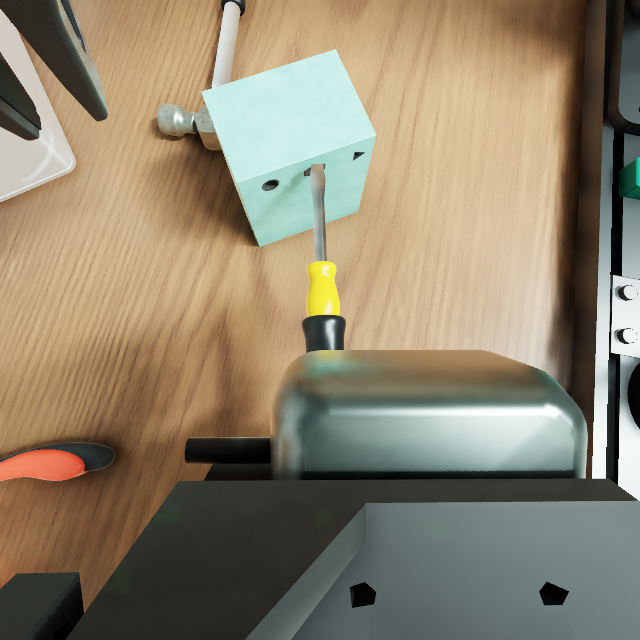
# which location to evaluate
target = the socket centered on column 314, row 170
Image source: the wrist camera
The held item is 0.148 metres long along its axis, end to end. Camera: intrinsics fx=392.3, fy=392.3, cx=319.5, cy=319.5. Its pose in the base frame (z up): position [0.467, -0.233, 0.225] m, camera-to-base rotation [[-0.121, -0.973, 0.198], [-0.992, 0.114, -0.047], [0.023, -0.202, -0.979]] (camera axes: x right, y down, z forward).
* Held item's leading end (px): [317, 164]
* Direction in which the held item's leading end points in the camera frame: [-0.04, -0.98, 0.18]
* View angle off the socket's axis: 60.1°
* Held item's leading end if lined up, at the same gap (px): [317, 177]
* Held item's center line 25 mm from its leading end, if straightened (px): [338, 214]
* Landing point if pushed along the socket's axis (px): [313, 157]

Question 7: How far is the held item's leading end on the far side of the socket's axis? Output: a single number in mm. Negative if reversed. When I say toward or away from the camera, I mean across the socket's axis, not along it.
-9.8

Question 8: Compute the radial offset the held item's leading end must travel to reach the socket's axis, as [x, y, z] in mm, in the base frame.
[0.1, -0.5, -10.0]

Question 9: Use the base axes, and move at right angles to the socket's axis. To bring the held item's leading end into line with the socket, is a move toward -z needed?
Yes

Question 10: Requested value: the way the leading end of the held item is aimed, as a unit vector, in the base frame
[1.00, -0.08, 0.02]

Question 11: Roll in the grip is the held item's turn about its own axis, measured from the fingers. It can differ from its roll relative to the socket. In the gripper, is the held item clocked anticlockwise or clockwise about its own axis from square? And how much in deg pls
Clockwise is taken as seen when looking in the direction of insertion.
Can't tell exactly from this view: somewhere between 15.0° clockwise and 15.0° anticlockwise. A closer look or another angle would help.

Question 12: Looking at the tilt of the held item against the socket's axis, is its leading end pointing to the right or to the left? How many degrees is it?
19.1° right

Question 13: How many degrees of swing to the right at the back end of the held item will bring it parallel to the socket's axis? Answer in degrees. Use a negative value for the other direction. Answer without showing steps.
19.1
